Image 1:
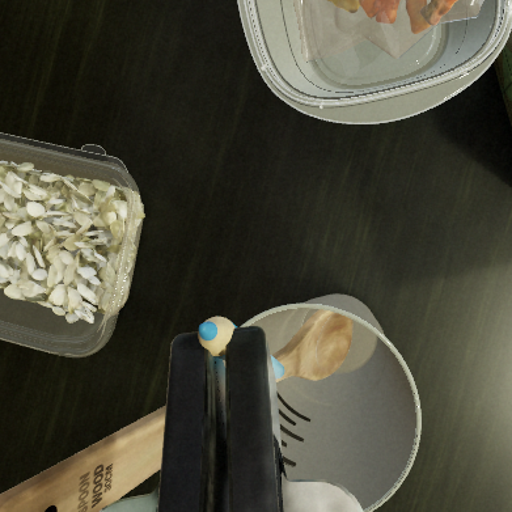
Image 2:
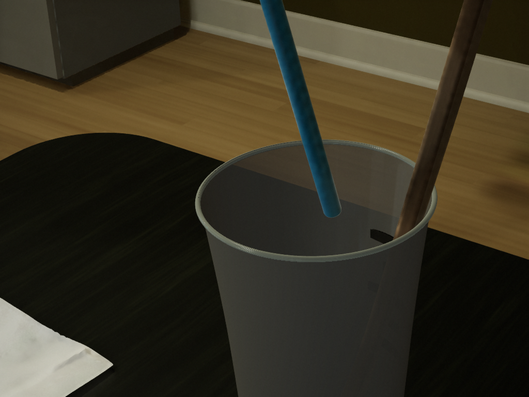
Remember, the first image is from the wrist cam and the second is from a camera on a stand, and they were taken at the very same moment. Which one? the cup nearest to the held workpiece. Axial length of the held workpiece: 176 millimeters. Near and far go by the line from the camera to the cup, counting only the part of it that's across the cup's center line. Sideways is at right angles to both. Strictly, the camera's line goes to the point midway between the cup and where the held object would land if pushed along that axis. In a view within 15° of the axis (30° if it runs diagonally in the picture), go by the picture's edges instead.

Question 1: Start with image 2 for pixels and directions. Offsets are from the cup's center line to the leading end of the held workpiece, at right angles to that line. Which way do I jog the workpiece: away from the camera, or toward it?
away
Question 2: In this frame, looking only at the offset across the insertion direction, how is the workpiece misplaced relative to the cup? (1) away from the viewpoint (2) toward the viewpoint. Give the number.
2
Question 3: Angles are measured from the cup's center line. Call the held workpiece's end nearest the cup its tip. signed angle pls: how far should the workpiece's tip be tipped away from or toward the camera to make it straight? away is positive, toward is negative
-15°
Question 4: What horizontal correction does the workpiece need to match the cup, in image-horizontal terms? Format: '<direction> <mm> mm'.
left 6.8 mm
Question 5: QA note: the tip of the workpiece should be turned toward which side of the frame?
Left
